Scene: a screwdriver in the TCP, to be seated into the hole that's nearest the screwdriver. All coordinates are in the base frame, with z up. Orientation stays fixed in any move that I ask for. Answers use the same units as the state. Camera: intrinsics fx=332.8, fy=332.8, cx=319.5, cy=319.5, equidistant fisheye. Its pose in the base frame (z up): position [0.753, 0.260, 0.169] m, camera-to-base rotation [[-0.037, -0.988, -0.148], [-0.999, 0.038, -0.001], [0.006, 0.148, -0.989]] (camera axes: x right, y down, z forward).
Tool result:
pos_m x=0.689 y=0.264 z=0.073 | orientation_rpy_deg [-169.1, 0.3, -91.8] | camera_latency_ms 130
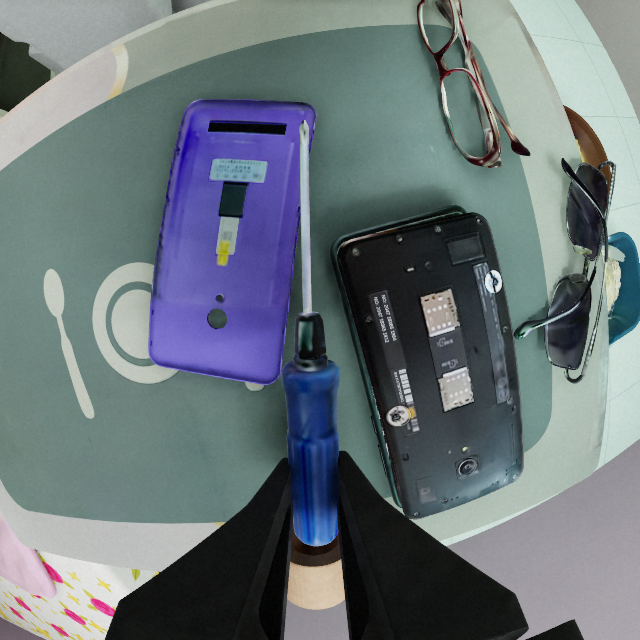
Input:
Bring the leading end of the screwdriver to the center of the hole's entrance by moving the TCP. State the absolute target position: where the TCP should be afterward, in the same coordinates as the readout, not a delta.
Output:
x=0.678 y=0.266 z=0.064
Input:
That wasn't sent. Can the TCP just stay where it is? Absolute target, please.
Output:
x=0.689 y=0.264 z=0.073
